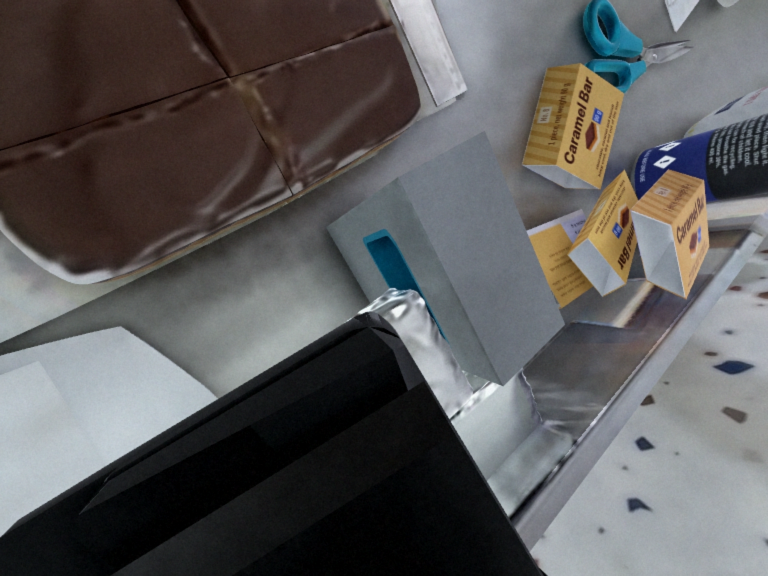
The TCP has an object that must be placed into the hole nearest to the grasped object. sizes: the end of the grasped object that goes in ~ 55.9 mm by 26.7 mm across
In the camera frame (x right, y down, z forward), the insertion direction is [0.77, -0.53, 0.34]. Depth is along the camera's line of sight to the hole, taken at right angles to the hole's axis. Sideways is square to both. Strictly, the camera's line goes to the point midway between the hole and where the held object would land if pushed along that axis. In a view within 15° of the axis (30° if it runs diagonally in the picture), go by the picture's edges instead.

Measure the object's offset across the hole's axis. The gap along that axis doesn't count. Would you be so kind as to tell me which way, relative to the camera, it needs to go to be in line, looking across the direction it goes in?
Away from the camera
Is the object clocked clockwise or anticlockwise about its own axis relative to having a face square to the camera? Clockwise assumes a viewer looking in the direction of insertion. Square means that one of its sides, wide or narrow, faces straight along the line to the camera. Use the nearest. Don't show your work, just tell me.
clockwise
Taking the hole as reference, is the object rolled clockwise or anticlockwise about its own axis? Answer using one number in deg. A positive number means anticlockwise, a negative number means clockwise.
-1
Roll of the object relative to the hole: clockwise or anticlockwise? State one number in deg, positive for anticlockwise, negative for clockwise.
-1
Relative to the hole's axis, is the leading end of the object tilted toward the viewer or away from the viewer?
toward
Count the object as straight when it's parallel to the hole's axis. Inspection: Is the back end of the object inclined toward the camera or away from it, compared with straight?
The back end is inclined 2° away from the camera.
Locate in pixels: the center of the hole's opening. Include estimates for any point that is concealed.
(405, 292)
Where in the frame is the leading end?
(435, 337)
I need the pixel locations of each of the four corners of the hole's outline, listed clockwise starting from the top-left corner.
(364, 242), (389, 234), (449, 346), (417, 336)
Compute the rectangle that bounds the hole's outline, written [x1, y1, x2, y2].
[364, 234, 449, 346]
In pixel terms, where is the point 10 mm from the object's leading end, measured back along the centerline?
(419, 351)
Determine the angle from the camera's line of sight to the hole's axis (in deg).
67°
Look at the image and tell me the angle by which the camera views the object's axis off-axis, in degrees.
70°
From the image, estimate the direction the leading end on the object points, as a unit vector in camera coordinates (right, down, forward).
[0.78, -0.55, 0.31]
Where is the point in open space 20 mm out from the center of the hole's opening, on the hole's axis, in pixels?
(373, 315)
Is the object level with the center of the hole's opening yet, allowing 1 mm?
no
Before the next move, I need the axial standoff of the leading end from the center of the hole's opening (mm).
5 mm
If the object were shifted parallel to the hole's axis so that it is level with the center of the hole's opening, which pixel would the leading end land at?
(443, 331)
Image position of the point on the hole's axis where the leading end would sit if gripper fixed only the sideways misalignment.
(397, 297)
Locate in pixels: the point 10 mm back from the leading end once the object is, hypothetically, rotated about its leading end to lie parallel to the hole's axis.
(419, 350)
